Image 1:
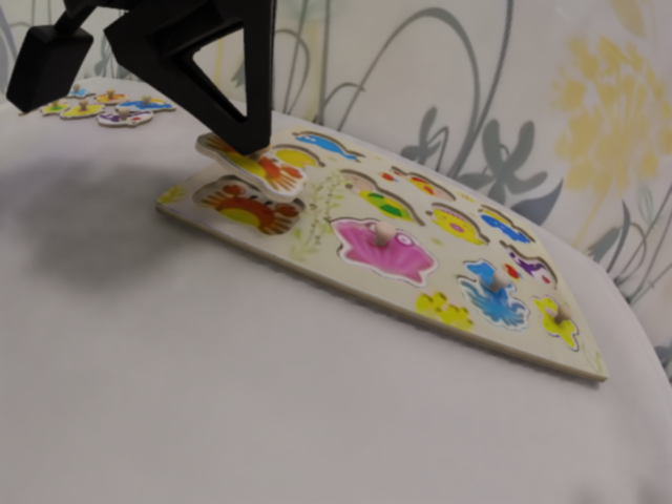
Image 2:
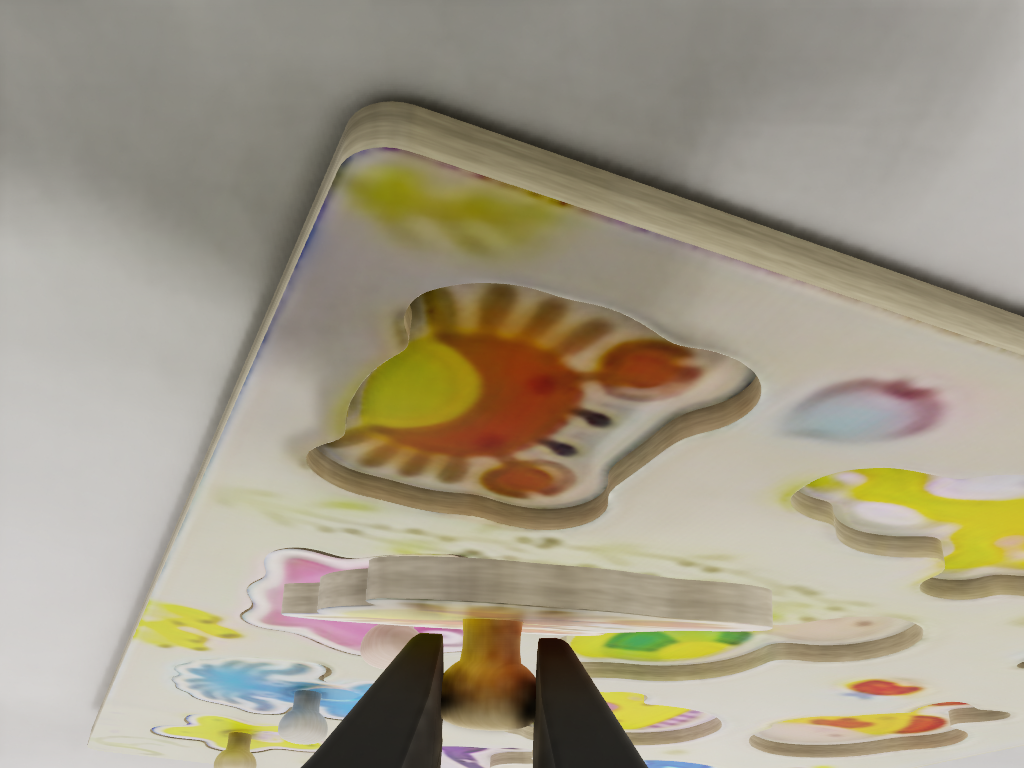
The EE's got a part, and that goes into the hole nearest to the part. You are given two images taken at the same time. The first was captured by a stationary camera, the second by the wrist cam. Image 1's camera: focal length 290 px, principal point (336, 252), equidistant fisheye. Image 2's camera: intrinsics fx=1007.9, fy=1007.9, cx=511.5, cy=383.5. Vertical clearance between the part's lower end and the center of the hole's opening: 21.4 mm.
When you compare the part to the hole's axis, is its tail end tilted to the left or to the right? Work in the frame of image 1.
right
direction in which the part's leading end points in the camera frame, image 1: [-0.52, 0.70, 0.49]
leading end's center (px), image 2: (505, 588)
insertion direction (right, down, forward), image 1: [-0.30, 0.75, 0.59]
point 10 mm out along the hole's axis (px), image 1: (252, 184)

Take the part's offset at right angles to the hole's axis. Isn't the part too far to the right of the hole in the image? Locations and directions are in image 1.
No
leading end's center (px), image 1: (252, 164)
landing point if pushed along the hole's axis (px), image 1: (246, 199)
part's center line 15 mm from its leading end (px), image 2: (498, 724)
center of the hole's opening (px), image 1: (250, 200)
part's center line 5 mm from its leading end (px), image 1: (256, 156)
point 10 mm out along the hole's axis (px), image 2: (513, 504)
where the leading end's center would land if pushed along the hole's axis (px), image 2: (515, 426)
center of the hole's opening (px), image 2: (518, 433)

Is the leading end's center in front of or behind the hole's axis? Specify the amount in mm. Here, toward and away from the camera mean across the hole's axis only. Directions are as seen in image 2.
in front, 2 mm

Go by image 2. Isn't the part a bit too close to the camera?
Yes
